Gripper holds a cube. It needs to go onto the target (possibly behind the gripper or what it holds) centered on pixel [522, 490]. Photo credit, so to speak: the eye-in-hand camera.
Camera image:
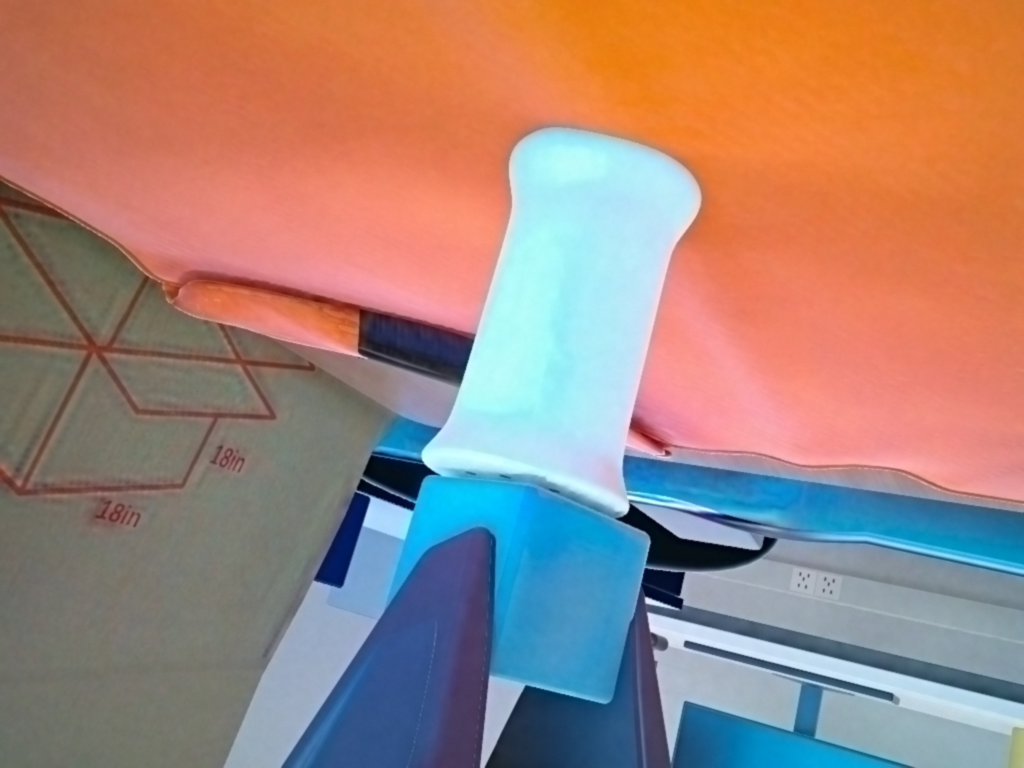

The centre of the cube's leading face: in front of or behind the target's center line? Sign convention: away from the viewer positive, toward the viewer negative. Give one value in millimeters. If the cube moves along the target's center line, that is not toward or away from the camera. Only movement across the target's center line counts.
0.3
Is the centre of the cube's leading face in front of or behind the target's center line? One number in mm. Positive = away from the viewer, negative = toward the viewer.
0.3
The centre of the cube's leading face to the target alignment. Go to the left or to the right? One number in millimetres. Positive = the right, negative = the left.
-2.4
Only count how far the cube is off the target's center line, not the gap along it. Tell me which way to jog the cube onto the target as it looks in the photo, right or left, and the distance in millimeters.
Left, 2.4 millimeters
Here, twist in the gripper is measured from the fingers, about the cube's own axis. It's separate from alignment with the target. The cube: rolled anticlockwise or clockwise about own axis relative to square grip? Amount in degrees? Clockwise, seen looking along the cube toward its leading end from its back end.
clockwise, 5°
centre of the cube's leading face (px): (537, 503)
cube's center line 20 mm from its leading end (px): (498, 649)
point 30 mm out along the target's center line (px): (461, 714)
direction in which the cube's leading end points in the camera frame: [0.26, -0.93, 0.26]
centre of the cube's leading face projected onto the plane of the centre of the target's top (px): (539, 495)
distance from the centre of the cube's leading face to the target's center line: 2.5 mm
